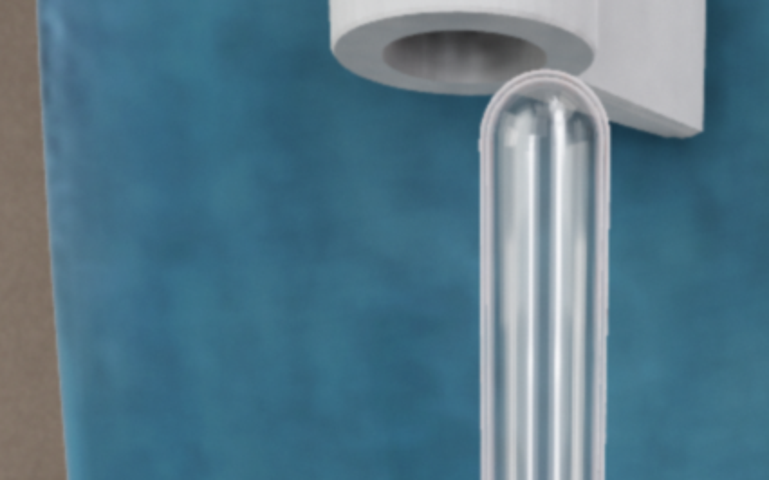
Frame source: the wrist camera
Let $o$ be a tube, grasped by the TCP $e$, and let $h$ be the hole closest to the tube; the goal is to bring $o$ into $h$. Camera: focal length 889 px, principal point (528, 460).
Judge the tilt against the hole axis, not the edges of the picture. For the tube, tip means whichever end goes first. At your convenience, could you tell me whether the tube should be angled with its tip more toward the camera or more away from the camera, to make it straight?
Away
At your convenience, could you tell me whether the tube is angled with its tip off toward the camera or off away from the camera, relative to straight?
Toward
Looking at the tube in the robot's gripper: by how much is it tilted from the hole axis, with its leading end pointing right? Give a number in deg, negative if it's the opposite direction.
0
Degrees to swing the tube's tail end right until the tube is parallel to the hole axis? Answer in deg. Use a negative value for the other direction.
0
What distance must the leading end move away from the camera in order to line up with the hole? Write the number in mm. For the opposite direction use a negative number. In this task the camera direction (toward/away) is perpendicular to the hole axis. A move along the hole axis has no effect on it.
-1.1
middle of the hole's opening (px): (465, 59)
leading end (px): (545, 72)
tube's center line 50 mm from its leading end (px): (543, 406)
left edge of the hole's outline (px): (381, 58)
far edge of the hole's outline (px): (468, 83)
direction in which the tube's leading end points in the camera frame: [0.00, -0.99, -0.16]
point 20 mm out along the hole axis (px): (466, 198)
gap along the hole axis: 1.4 mm
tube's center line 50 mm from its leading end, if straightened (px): (544, 406)
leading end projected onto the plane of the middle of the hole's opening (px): (545, 62)
